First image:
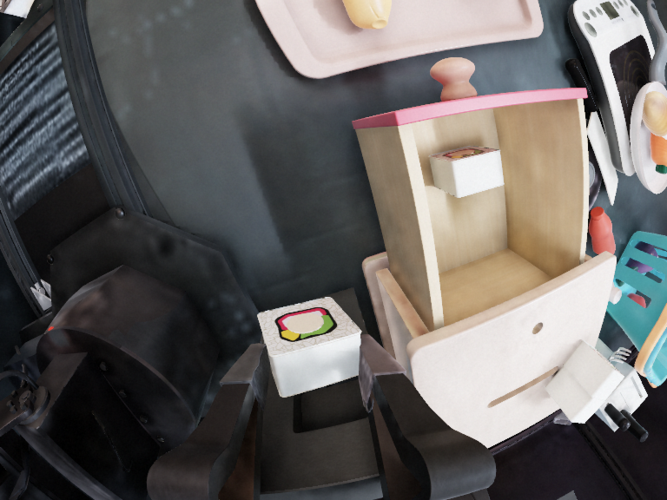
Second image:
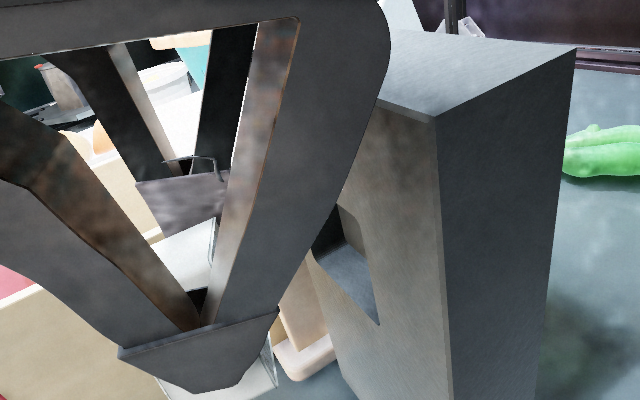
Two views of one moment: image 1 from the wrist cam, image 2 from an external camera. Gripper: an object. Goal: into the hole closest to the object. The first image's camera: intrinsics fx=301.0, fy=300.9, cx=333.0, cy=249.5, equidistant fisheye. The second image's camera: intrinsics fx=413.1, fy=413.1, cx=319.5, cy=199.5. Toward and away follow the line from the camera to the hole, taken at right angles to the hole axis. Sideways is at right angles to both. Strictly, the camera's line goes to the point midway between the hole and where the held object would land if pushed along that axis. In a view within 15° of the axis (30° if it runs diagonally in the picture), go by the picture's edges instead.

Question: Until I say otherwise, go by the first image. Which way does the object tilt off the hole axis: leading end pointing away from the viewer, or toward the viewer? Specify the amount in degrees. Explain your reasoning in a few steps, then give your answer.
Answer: If it were straight, the object would be seen about 49° from end-on
It's seen about 51° from end-on
Its rear end leans 51 - 49 = 2° away from the viewer, so its leading end points toward the viewer
So: 2° toward
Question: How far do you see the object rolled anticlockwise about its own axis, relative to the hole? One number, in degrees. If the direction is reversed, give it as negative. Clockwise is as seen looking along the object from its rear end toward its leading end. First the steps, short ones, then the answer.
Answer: Across its leading end, its midline runs from (271, 372) to (348, 351)
Matched to the hole, that would run from (271, 365) to (351, 358)
So it's rolled about 17° anticlockwise
So: 17
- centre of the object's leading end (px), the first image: (310, 362)
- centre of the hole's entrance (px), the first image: (327, 397)
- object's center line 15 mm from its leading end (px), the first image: (306, 335)
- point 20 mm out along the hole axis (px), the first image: (315, 372)
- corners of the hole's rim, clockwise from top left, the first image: (293, 379), (357, 363), (370, 416), (293, 434)
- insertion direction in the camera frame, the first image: [0.28, 0.88, 0.39]
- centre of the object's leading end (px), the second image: (244, 292)
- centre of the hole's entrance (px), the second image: (331, 243)
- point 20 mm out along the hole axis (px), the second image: (269, 278)
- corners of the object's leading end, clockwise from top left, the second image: (215, 212), (266, 314), (280, 393), (209, 259)
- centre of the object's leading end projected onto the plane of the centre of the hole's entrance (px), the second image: (331, 243)
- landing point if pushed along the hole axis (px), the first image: (328, 397)
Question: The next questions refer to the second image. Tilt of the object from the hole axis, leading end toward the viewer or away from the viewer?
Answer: toward
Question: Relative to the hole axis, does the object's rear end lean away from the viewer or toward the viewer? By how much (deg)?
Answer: 12° away
